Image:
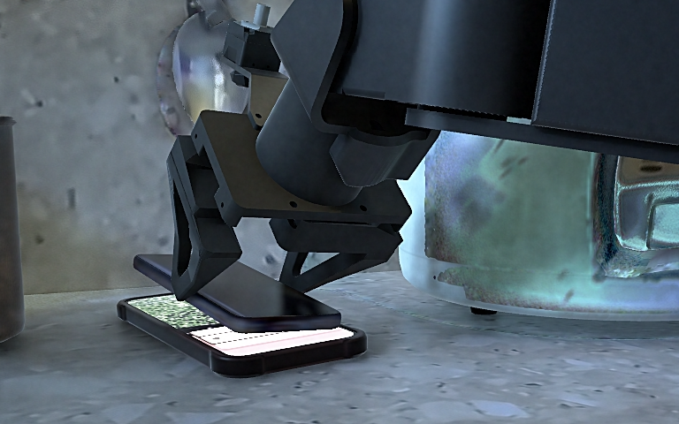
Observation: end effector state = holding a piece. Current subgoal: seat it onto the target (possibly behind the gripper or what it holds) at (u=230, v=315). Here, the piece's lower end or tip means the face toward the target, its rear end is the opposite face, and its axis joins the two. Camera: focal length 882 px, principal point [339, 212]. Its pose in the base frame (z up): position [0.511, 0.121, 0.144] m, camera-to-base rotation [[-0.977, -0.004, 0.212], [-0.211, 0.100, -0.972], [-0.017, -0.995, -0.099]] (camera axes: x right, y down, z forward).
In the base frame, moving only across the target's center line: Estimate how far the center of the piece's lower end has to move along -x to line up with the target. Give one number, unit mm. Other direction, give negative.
0
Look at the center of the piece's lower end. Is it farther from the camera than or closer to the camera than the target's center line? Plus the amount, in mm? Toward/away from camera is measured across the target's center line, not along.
Can't tell exactly from this view: probably between 6 mm closer and 6 mm farther. I'd look again from closer, or from another side.
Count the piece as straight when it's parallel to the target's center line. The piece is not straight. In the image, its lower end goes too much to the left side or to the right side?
left
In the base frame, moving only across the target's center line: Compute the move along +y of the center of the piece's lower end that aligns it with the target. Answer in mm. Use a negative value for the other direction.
-1
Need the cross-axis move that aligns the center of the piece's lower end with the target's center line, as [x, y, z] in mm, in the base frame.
[-0.2, -0.5, 0.0]
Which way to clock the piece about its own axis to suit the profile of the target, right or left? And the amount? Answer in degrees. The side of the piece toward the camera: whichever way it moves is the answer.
left, 2°
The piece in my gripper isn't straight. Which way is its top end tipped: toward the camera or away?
Toward the camera.
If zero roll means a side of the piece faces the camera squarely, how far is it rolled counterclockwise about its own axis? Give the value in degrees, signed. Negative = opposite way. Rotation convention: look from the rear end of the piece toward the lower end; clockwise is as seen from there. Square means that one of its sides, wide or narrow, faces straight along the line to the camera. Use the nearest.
29
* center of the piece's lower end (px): [228, 296]
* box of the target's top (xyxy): [109, 285, 376, 359]
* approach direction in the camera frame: [0.02, 0.99, 0.10]
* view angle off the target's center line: 78°
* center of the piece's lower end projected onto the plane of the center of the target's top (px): [229, 315]
